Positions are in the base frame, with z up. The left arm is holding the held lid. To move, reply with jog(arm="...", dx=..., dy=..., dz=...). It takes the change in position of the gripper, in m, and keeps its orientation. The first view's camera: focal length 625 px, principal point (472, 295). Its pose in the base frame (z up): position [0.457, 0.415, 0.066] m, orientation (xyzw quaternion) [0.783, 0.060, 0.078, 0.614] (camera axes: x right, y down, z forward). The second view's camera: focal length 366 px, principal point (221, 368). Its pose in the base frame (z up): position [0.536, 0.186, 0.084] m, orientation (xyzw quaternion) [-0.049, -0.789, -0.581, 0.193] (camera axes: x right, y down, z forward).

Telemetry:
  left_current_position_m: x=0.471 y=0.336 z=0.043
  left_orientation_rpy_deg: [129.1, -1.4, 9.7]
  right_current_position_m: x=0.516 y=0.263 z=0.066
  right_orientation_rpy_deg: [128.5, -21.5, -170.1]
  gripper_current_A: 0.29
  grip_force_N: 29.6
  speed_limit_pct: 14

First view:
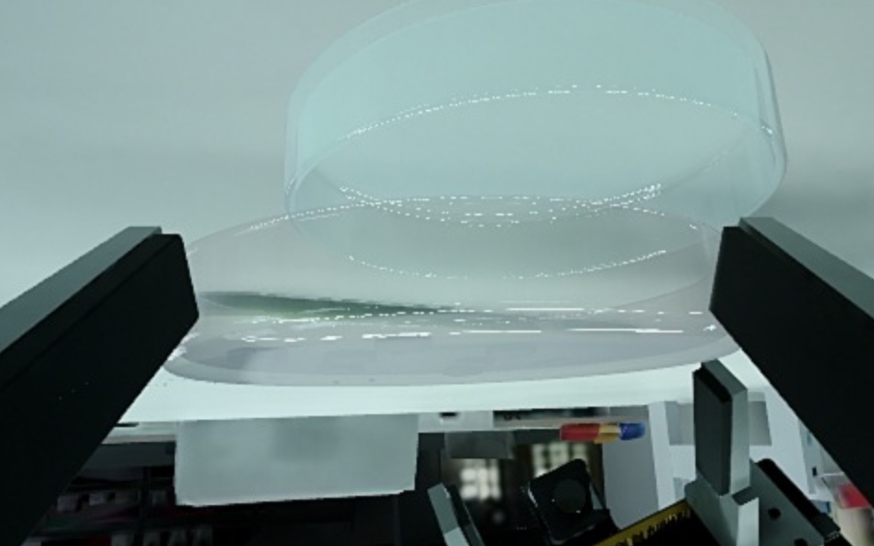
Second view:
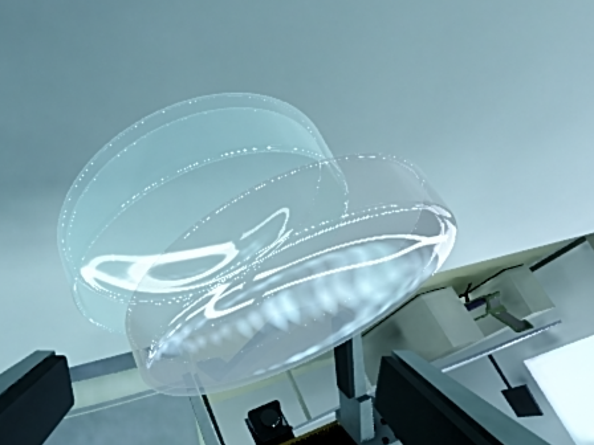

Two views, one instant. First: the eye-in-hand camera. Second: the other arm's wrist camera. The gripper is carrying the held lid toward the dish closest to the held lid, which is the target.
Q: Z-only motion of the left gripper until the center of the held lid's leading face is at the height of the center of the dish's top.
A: jog(arm="left", dx=0.000, dy=0.000, dz=-0.014)
